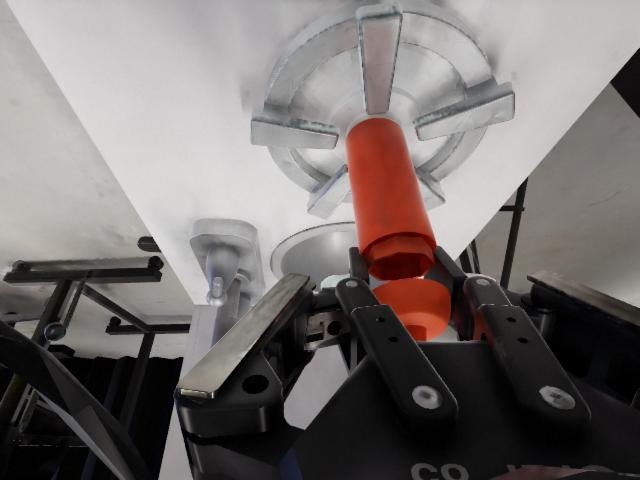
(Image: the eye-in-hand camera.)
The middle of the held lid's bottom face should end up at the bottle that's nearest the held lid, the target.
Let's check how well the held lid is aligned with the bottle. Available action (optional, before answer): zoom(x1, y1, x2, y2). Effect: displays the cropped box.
zoom(330, 210, 480, 360)
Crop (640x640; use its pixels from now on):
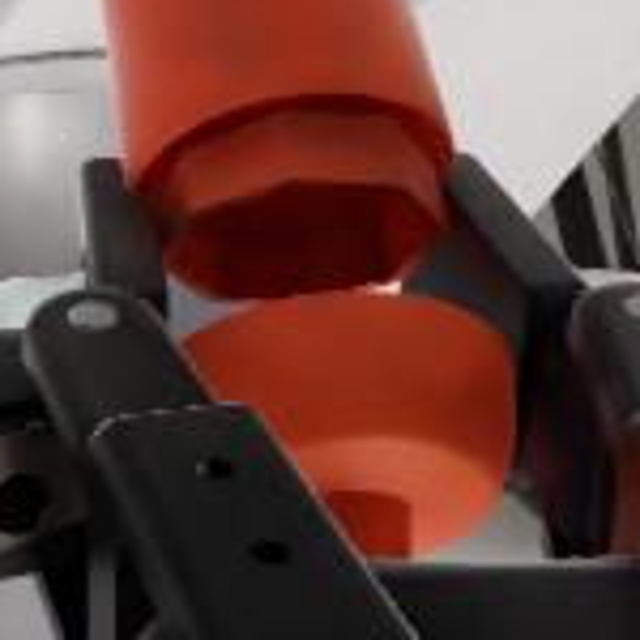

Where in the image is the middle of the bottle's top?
[300, 248]

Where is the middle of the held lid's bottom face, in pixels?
[322, 388]

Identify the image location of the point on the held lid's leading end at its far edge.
[334, 469]

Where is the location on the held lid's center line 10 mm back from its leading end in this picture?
[337, 483]

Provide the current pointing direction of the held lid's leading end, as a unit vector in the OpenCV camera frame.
[0.02, -0.77, 0.64]

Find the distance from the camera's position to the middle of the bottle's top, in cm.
15.3 cm

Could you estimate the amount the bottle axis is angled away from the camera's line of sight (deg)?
63.2

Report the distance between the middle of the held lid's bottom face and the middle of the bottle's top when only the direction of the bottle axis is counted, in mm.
16

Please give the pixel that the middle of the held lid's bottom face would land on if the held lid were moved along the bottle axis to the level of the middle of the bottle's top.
[300, 247]

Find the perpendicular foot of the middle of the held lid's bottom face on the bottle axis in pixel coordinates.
[322, 389]

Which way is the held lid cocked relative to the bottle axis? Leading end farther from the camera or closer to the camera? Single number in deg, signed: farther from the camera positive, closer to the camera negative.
7.5

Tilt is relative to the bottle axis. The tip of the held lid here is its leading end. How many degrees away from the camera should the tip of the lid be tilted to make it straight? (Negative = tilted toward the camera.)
-7.5°

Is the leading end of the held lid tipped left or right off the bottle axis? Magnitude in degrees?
0.6 deg left

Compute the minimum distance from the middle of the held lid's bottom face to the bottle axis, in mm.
0
